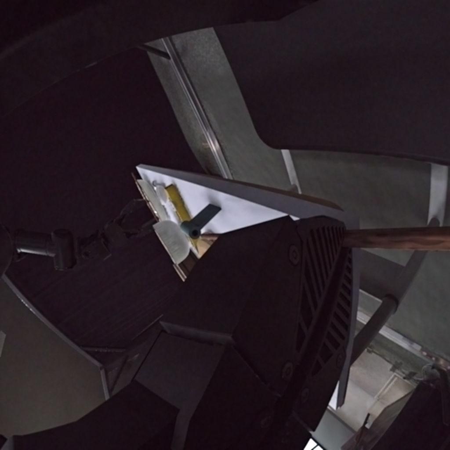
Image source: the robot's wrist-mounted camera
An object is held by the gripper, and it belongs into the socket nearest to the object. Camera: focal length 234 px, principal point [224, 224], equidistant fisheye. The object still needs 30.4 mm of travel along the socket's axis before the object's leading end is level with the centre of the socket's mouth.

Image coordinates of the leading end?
[202, 235]

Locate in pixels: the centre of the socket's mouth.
[195, 233]

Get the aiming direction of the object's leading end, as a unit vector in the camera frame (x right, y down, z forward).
[-0.48, 0.03, 0.88]

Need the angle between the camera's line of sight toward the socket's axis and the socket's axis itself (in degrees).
25

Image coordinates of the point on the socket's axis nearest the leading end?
[205, 241]

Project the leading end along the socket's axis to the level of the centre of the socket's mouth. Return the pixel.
[191, 228]

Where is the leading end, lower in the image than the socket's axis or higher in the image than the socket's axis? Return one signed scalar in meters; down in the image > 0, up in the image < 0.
-0.0057

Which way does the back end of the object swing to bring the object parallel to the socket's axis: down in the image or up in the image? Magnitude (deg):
15 degrees down

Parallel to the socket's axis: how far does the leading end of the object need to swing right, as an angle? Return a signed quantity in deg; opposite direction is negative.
2

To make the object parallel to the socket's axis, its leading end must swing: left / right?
right
